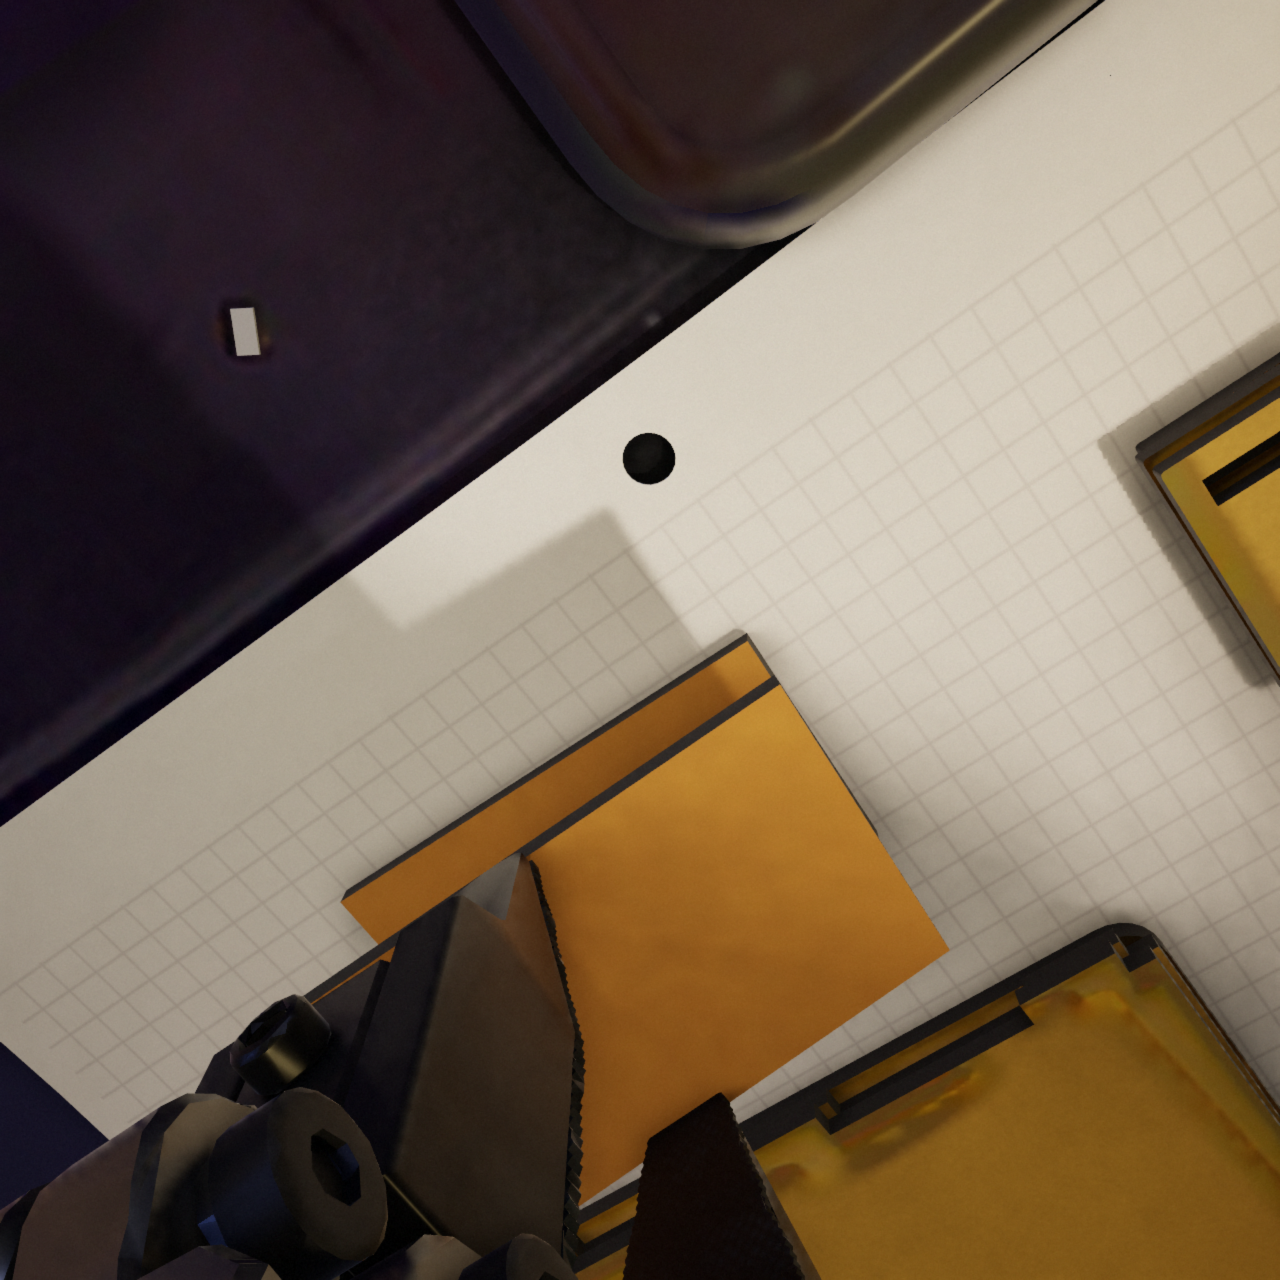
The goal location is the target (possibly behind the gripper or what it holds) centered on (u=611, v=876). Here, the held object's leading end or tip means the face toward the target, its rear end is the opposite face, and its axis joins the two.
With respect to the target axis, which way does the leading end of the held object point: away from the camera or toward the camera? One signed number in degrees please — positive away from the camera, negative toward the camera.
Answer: 6

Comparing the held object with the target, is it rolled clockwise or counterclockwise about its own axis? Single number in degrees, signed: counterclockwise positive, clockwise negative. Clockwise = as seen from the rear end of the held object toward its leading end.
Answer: -1

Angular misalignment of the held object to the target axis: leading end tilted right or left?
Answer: Left

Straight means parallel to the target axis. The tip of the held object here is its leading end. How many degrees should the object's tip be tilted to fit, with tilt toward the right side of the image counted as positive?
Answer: 6°

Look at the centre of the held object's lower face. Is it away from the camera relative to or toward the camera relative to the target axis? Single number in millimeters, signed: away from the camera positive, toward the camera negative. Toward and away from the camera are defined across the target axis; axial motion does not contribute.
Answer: -8.8

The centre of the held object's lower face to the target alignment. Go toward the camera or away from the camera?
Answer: Away

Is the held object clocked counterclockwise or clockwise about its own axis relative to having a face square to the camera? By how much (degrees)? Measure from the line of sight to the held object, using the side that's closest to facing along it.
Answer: Counterclockwise, 32°

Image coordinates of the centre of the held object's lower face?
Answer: [593, 997]

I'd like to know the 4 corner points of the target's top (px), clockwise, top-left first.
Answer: [338, 901], [745, 640], [896, 850], [494, 1082]

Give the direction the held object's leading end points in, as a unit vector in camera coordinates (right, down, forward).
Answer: [-0.06, -0.25, 0.97]

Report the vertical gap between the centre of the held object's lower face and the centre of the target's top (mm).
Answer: 38.3 mm

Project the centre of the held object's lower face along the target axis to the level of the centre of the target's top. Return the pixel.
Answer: [622, 813]
